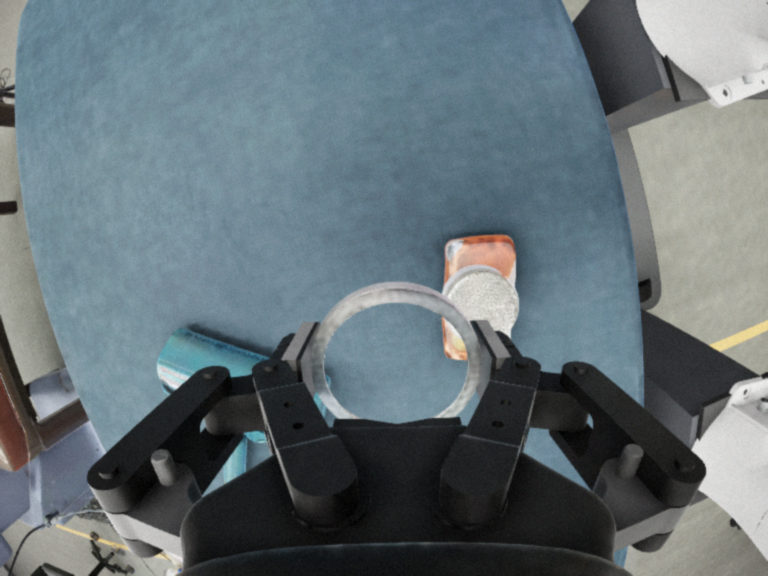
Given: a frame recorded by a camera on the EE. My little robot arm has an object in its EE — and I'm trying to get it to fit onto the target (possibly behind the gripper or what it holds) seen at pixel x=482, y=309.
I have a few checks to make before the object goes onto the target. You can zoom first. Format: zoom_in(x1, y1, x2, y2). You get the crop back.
zoom_in(200, 100, 590, 490)
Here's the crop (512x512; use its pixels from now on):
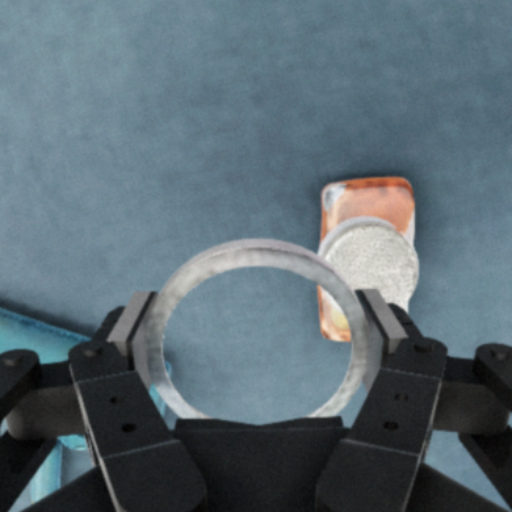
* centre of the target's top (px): (370, 274)
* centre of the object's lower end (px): (257, 343)
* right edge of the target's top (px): (418, 275)
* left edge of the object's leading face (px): (149, 342)
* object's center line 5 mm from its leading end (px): (257, 351)
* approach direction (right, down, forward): [0.11, -0.20, 0.97]
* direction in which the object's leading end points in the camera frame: [0.02, -0.29, 0.96]
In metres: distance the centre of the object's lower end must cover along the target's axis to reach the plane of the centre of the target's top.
Unclear from this far: probably 0.1200 to 0.1500 m. A closer look would help.
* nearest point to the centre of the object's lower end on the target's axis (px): (429, 393)
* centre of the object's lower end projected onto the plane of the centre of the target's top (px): (277, 245)
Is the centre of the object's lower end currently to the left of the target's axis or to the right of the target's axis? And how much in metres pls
left, 0.0524 m
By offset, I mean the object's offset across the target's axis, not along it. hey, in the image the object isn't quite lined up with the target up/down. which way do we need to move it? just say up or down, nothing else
down
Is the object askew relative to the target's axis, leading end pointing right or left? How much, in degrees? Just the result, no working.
left, 5.2 degrees
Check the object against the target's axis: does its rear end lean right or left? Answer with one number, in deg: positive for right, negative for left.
5.2
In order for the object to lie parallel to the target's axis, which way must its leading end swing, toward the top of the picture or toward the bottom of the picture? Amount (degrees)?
down, 5.1 degrees
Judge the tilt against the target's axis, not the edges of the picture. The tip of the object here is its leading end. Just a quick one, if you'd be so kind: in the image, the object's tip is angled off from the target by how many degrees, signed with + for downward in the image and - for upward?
-5.1°
